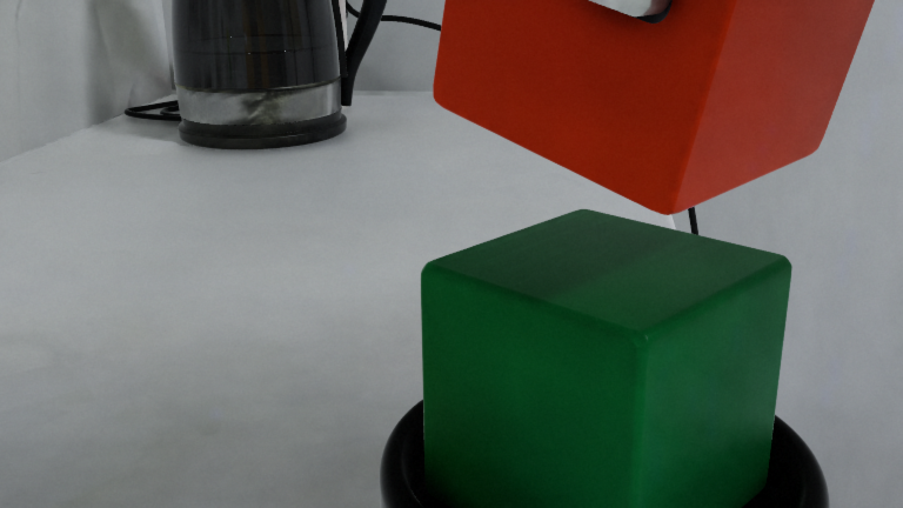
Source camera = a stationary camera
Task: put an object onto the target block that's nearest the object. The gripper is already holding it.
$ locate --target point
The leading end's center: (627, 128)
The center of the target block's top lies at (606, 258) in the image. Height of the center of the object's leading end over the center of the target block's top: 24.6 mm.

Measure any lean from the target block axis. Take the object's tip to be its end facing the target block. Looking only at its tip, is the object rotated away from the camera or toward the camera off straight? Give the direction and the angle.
Away from the camera, 8°
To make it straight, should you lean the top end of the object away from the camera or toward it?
away
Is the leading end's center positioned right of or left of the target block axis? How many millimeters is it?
3 mm right
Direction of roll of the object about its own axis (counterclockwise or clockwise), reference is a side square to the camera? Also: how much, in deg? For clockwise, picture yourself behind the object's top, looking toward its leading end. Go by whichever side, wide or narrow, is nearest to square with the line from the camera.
30 degrees clockwise
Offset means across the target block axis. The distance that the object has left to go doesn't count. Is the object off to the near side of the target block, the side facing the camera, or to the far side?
near
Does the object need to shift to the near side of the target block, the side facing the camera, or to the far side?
far
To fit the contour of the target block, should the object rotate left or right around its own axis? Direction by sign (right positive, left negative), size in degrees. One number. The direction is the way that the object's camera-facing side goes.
-1
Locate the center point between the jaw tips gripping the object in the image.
(690, 9)
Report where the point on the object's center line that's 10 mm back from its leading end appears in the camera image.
(641, 73)
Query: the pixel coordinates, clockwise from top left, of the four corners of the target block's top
(416, 261), (582, 205), (797, 255), (643, 337)
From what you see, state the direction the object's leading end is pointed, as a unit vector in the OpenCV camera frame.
[-0.14, 0.86, 0.49]
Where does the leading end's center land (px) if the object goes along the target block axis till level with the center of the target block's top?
(620, 262)
